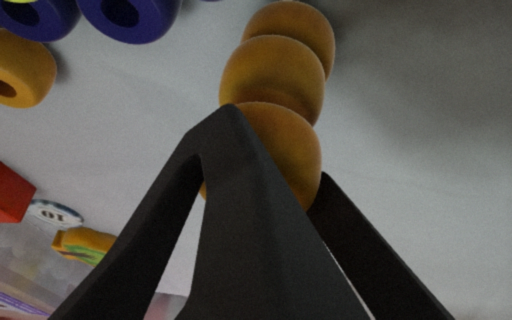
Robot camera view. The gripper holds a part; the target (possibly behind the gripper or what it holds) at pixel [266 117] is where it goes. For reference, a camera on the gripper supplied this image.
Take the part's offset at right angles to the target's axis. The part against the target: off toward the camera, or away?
toward the camera
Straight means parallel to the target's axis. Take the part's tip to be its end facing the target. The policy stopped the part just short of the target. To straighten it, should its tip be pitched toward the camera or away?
Its tip should be pitched toward the camera.
